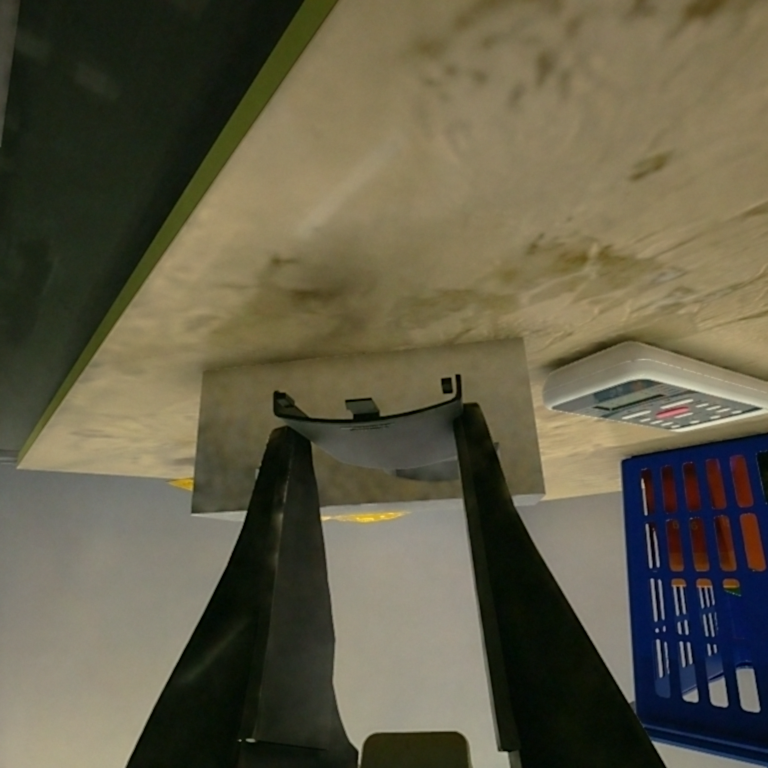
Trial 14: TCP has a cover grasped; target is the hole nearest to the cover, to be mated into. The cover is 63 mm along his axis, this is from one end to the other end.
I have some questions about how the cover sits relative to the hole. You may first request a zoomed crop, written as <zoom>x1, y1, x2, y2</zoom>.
<zoom>300, 350, 590, 640</zoom>
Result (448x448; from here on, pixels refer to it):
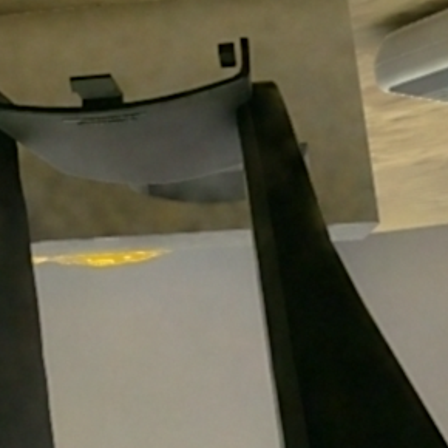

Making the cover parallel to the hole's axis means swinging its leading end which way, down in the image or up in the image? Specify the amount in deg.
0.0°

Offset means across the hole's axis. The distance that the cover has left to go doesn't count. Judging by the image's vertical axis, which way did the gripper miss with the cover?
Down

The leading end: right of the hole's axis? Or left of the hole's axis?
Left

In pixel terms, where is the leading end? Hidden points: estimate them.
(157, 163)

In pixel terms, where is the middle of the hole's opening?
(217, 175)

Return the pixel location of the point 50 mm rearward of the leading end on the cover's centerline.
(109, 95)

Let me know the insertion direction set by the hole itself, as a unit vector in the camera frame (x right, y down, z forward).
[0.18, 0.32, 0.93]

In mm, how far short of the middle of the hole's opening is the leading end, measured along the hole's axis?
Hard to tell from nearly end-on: probably 27 to 46 mm. A side view would help.

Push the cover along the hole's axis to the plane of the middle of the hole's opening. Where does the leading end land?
(177, 187)

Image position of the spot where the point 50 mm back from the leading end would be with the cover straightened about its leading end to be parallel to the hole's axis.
(102, 95)
